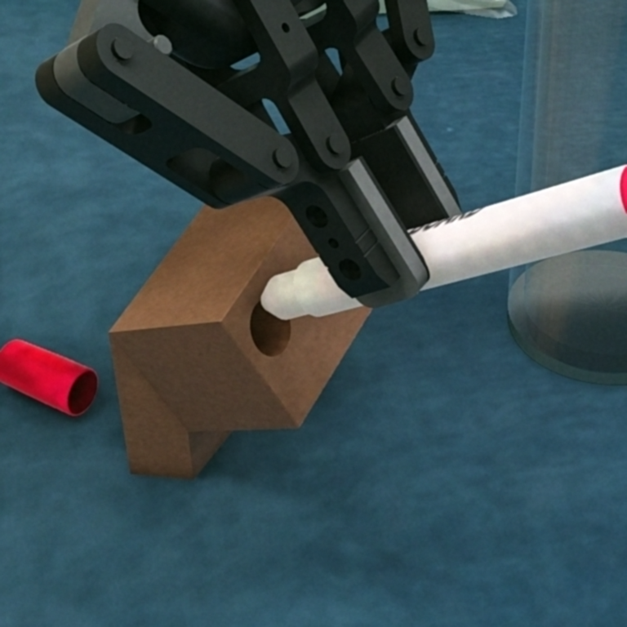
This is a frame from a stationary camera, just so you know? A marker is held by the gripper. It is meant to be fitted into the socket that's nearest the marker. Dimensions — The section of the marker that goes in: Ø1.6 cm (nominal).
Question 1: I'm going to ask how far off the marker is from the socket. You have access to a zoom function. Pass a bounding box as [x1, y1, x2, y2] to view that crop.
[200, 220, 410, 430]
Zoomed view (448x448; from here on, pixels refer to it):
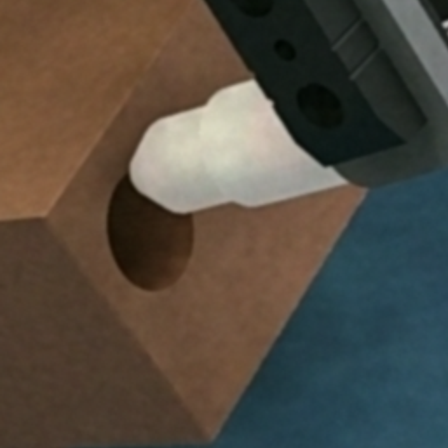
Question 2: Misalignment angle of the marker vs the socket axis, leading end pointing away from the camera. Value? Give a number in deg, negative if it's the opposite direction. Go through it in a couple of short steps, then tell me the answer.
If it were straight, the marker would be seen about 46° from end-on
It's seen about 44° from end-on
Its rear end leans 46 - 44 = 2° towards the camera, so its leading end points away from the camera
So: 2
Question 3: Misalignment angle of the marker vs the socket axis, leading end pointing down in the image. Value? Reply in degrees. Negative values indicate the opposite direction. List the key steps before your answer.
Leading end at (146, 173)
20 mm back along its center line: (249, 144)
If it were straight, that would be at (256, 161)
The difference has a component of 17.6 px up in the image
At about 7.63 px/mm, that's 17.6 / 7.63 = 2.3 mm
Its rear end leans asin(2.3 / 20) = 7° that way, so its leading end points down in the image
So: 7
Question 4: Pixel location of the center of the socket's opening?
(150, 228)
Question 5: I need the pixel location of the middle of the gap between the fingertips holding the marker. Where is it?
(438, 65)
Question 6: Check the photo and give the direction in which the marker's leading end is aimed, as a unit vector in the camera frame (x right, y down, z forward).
[-0.69, 0.18, 0.70]
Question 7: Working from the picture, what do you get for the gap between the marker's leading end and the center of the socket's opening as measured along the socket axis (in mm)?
1.2 mm
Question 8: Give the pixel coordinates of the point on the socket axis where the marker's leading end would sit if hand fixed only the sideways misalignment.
(157, 228)
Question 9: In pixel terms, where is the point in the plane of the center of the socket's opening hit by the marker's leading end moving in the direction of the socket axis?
(140, 174)
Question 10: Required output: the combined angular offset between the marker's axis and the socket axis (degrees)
7 deg
